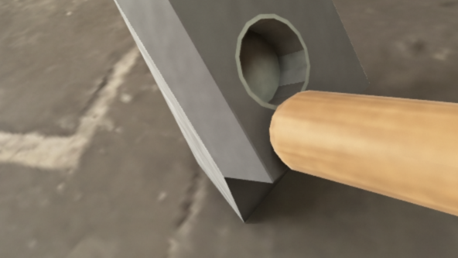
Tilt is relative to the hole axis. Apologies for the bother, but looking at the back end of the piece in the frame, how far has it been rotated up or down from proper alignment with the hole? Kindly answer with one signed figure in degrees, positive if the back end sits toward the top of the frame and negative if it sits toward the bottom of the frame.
-8°

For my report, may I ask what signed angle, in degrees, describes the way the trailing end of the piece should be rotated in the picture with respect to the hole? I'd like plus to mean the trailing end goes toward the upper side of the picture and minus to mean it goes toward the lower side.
+8°

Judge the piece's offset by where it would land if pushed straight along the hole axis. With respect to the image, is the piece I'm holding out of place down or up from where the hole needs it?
down
